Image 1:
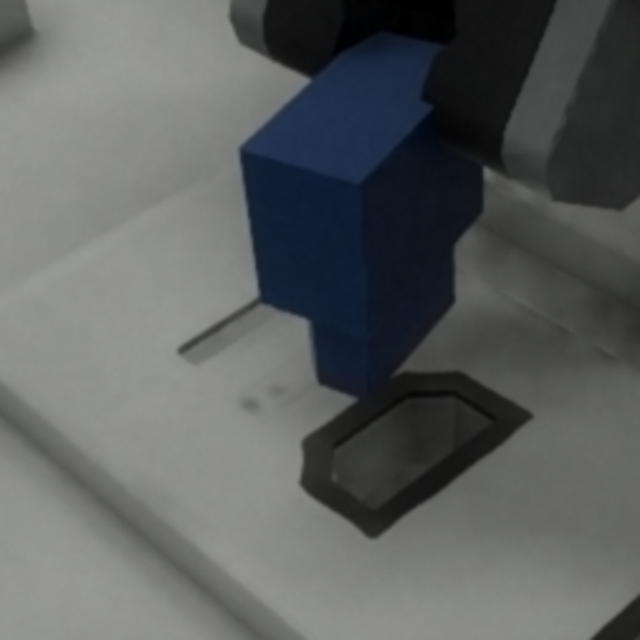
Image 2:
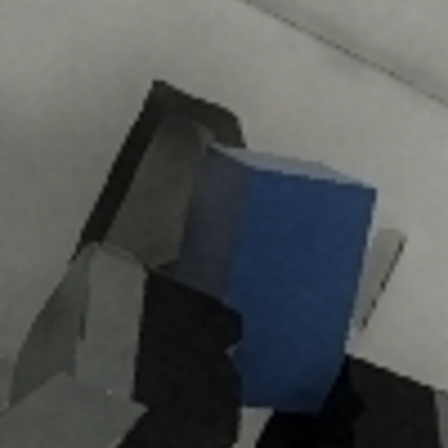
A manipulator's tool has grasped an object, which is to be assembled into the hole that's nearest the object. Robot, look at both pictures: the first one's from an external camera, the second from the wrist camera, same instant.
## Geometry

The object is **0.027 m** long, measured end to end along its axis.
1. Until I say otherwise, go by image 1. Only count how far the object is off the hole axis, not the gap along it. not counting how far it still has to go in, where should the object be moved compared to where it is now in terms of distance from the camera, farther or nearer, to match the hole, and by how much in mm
nearer, 3.5 mm

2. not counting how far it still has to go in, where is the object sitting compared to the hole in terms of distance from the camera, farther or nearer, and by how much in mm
farther, 3.5 mm

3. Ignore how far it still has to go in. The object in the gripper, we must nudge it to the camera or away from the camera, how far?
To the camera, 3.5 mm.

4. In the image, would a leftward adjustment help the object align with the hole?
No

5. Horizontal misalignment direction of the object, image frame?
left

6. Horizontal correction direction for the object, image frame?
right
